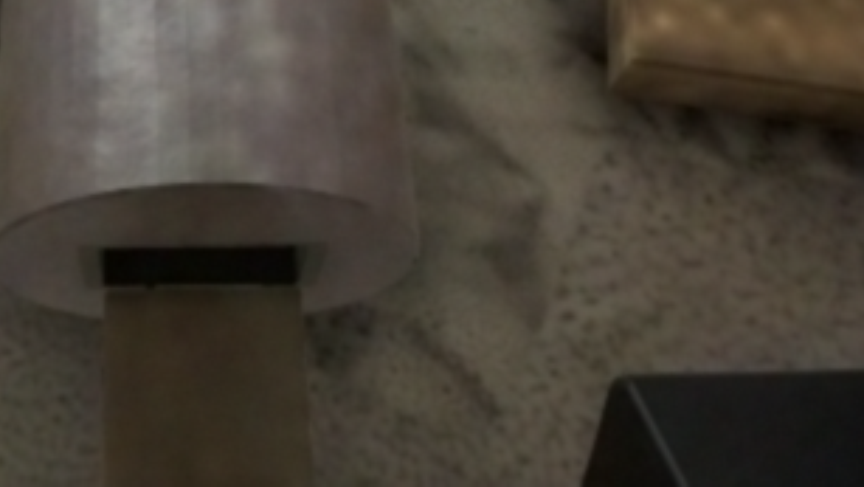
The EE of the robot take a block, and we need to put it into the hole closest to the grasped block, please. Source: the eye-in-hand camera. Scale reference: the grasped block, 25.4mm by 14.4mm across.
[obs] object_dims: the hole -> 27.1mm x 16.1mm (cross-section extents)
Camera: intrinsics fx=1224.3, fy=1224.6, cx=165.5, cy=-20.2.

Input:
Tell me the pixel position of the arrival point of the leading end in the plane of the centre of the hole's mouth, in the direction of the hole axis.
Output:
[202, 273]
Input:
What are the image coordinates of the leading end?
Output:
[203, 302]
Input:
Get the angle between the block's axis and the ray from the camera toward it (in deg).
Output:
73°
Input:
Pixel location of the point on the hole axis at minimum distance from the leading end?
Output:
[202, 296]
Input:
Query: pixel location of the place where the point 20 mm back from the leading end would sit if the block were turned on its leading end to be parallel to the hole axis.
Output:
[207, 461]
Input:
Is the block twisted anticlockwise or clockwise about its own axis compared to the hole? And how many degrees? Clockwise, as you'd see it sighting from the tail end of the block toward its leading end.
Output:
Anticlockwise, 2°
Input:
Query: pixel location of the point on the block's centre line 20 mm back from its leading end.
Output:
[207, 461]
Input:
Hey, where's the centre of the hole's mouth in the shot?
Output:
[202, 266]
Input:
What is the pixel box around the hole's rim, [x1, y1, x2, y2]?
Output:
[96, 245, 309, 286]
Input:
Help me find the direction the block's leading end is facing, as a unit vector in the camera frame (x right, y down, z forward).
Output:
[-0.01, -0.85, 0.52]
